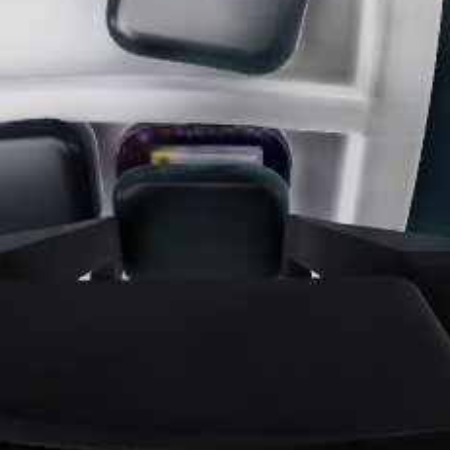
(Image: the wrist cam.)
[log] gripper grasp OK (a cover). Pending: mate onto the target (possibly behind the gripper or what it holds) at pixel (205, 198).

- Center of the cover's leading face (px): (201, 231)
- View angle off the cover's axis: 29°
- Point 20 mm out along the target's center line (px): (202, 234)
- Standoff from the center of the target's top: 2.8 mm
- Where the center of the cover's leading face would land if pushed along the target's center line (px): (201, 226)
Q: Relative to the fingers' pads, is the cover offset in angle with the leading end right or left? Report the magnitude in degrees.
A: Can't tell exactly from this view: somewhere between 4° left and 26° right. I'd look again from closer, or from another side.
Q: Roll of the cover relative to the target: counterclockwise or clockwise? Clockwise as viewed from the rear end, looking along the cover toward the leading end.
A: Counterclockwise
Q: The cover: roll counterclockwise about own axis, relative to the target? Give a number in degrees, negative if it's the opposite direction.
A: 2
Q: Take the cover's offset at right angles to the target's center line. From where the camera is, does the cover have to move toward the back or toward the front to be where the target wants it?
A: front
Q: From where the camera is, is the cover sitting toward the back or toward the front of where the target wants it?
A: back
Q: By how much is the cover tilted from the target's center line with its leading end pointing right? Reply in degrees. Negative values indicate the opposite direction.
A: 1
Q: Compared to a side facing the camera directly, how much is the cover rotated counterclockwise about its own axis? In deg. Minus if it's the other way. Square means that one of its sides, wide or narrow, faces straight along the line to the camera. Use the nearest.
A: 9
